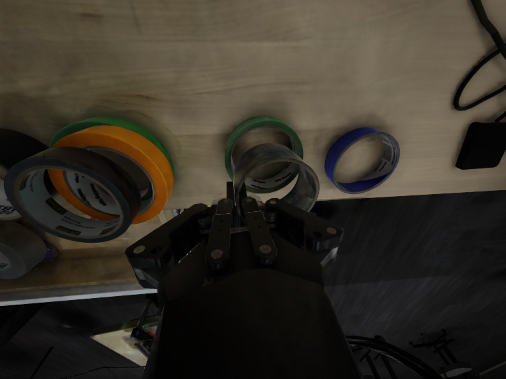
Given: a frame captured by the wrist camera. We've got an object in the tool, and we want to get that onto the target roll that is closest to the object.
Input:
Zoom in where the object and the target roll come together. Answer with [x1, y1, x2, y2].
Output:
[180, 70, 350, 240]
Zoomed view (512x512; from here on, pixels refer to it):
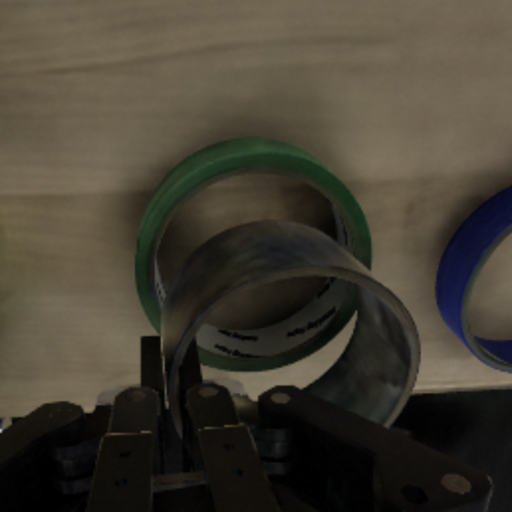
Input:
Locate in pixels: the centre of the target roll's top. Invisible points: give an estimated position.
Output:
[255, 275]
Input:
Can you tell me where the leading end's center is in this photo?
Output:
[262, 320]
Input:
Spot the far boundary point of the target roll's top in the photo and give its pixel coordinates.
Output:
[285, 368]
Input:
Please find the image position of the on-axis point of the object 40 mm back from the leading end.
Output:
[287, 372]
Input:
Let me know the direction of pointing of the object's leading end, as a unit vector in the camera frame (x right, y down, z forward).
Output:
[-0.14, -0.49, 0.86]
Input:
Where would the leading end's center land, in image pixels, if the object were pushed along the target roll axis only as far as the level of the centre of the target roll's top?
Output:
[259, 312]
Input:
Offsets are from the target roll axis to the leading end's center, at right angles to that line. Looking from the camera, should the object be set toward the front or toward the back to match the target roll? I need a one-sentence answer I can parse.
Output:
It should be set toward the front.
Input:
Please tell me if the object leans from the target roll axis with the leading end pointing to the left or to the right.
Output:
left
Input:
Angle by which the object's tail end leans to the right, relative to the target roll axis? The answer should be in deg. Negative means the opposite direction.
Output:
4
